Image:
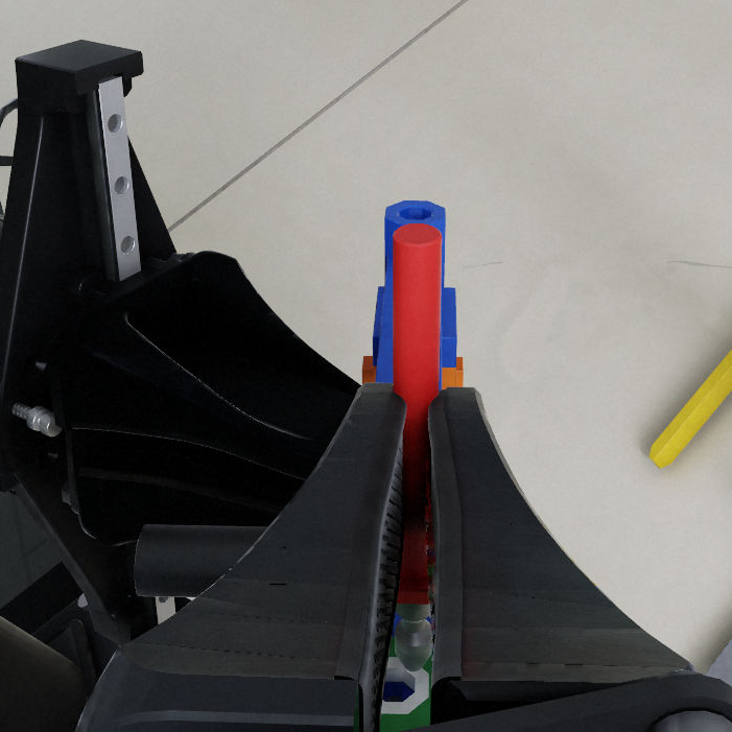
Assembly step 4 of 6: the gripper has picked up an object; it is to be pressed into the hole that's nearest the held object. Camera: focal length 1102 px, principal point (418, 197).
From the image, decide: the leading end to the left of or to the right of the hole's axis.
Right
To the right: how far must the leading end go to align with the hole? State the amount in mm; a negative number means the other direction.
-3.0
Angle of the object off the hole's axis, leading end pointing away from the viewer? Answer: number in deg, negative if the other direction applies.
0
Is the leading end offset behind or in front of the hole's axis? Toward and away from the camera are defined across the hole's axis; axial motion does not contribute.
Behind
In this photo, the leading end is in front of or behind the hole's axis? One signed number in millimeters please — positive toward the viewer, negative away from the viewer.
-1.7
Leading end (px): (413, 664)
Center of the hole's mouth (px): (394, 685)
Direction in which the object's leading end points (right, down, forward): [-0.01, 0.90, 0.43]
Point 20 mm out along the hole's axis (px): (395, 591)
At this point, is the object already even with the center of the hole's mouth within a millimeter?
No
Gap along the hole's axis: 2.7 mm
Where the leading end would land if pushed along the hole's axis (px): (413, 676)
